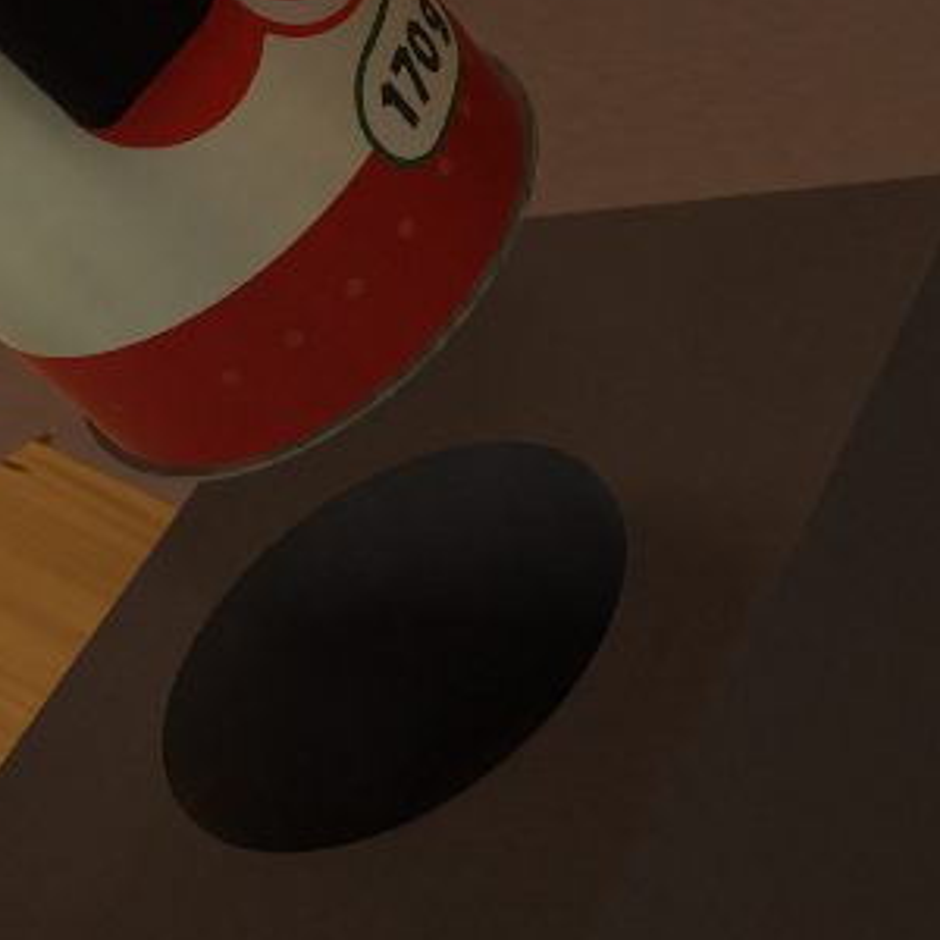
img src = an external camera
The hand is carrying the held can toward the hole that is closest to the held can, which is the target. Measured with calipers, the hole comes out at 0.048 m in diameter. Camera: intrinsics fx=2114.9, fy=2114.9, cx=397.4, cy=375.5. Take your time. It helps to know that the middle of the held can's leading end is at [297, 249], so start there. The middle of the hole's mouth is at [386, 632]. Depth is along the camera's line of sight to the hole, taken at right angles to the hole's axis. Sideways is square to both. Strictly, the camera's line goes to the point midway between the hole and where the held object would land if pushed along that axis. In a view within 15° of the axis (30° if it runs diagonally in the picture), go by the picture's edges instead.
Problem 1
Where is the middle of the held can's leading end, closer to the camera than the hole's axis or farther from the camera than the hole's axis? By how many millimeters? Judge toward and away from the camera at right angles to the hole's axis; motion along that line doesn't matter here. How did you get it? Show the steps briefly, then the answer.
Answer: Leading end at [297, 249], hole at [386, 632]
Gap along the axis ≈ 34.3 mm
Pushed straight in, it lands at [488, 524]
Its miss has a component of 26.7 px farther from the camera
Scale that way ≈ 6.36 px/mm
Offset = 26.7 / 6.36 = 4.2 mm
Answer: farther, 4.2 mm
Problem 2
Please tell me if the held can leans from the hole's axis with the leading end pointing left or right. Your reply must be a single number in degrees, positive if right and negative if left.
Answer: +7
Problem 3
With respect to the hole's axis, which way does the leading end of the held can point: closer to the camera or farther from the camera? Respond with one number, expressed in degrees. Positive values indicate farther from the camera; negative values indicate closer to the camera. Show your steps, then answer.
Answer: Leading end at [297, 249]
10 mm back along its center line: [228, 174]
If it were straight, that would be at [234, 159]
The difference has a component of 6.5 px closer to the camera
At about 4.88 px/mm, that's 6.5 / 4.88 = 1.3 mm
Its rear end leans asin(1.3 / 10) = 7° that way, so its leading end points farther from the camera
Answer: +7
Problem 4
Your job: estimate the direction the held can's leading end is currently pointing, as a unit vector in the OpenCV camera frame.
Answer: [0.54, 0.57, 0.62]
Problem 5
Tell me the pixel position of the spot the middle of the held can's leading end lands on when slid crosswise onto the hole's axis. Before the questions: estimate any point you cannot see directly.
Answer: [180, 361]
